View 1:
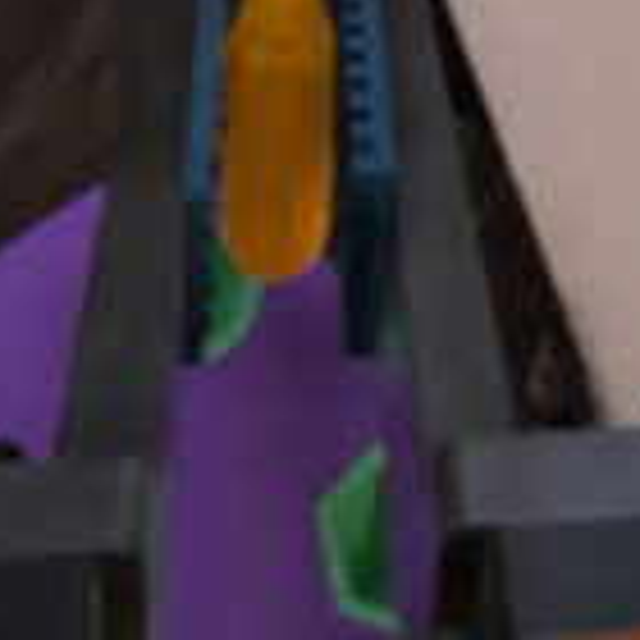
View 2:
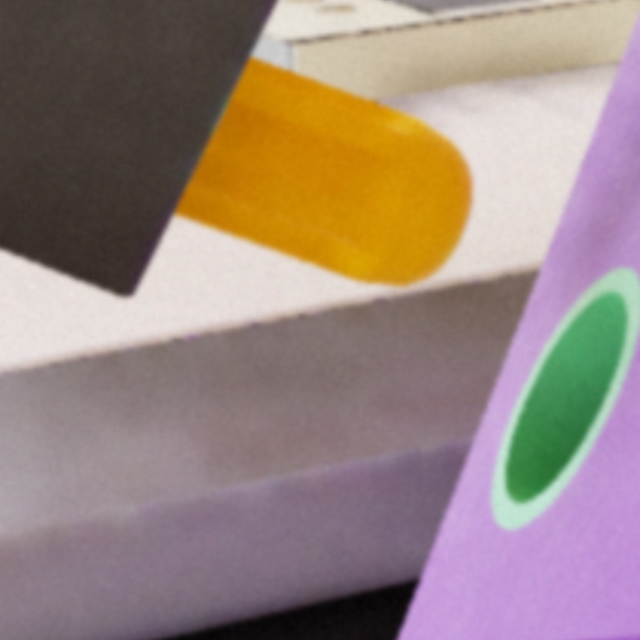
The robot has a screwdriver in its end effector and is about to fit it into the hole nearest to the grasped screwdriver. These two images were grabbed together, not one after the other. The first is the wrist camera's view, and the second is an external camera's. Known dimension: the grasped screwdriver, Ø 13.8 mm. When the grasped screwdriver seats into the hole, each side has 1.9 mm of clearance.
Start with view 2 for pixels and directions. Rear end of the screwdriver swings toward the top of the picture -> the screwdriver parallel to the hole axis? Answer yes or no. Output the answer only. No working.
yes
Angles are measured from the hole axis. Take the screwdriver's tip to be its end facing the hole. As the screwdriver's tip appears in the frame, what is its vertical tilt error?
Tip tilted up
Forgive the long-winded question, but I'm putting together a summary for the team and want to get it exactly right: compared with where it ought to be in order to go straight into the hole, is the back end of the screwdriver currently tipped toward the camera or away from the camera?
Toward
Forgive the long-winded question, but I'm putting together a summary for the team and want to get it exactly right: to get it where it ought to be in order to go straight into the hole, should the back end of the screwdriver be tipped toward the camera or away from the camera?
Away
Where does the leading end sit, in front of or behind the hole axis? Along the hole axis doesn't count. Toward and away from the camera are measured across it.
behind
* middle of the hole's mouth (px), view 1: x=180, y=287
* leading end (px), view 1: x=274, y=256
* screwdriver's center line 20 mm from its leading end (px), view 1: x=278, y=127
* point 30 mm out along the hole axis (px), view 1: x=200, y=119
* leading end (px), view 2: x=456, y=225
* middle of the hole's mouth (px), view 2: x=564, y=395
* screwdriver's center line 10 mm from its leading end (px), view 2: x=341, y=183
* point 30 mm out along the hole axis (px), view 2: x=210, y=214
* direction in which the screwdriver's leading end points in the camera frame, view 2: [0.91, 0.34, 0.22]
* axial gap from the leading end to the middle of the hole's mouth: 12 mm
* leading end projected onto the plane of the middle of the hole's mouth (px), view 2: x=579, y=289
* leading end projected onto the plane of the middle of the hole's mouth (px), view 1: x=265, y=318
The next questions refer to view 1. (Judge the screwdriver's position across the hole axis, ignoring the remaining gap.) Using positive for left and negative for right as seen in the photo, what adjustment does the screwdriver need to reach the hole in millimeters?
+12 mm
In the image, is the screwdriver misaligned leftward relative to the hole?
No
